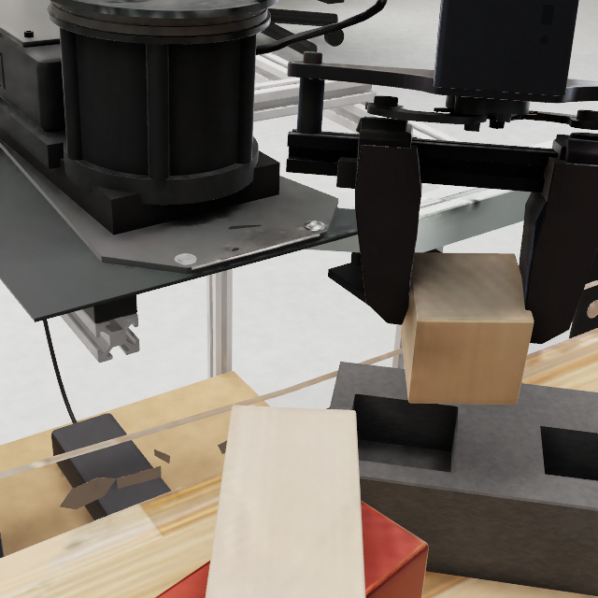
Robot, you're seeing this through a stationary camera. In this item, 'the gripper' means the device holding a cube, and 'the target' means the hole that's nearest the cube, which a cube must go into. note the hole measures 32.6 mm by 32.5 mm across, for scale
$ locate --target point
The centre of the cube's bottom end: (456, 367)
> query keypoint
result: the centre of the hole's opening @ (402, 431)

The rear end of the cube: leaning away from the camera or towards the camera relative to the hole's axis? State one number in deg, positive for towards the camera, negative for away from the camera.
9.6

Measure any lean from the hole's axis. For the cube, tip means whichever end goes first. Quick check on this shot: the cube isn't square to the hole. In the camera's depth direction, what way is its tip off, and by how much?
Away from the camera, 9.6°

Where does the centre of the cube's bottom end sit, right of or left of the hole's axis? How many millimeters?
13 mm right

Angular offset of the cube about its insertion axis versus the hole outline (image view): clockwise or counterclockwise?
counterclockwise
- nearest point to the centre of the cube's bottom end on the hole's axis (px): (411, 357)
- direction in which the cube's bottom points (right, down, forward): [0.00, 0.78, 0.63]

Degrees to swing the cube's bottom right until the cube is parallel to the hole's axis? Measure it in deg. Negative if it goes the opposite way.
-0.1
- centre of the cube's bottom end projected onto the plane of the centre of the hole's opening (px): (445, 442)

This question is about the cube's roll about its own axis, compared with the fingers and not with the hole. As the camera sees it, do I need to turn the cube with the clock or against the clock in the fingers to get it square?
with

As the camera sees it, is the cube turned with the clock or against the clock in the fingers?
against
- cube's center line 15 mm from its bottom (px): (462, 327)

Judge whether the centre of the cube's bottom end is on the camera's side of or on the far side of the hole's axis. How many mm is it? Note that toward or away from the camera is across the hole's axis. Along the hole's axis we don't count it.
2 mm to the camera's side
